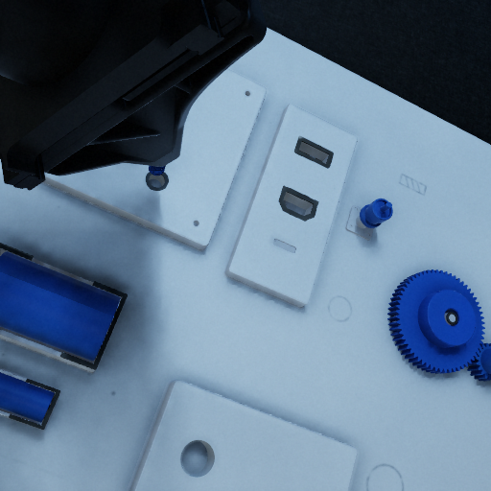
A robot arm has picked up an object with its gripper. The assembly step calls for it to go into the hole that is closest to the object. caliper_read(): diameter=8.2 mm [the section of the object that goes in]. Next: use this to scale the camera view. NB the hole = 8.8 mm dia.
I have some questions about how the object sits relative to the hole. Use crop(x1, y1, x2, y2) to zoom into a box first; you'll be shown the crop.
crop(90, 120, 190, 220)
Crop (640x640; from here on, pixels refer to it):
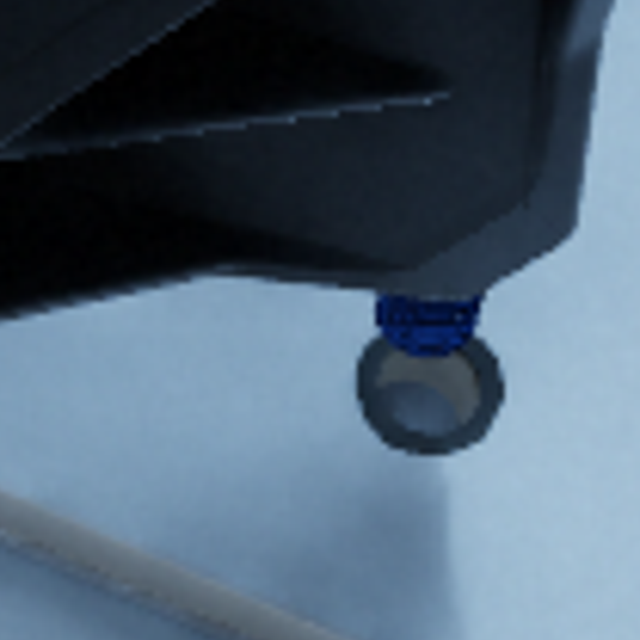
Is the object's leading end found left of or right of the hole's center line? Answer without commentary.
Left
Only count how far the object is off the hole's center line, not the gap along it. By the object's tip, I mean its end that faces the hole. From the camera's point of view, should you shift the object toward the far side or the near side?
The far side
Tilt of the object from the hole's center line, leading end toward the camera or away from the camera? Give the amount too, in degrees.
Unclear from this view: somewhere between 18.0° toward and 20.0° away. I'd look again from closer, or from another side.
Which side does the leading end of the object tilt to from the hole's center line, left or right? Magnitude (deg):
Hard to tell from this view: somewhere between 24.0° left and 14.0° right. A closer look or another angle would help.
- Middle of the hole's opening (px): (429, 385)
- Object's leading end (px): (426, 314)
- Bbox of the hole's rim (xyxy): [377, 337, 480, 434]
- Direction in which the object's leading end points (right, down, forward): [-0.25, 0.36, 0.90]
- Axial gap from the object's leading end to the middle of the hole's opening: 19 mm
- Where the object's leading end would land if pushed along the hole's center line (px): (389, 397)
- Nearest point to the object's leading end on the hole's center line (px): (468, 302)
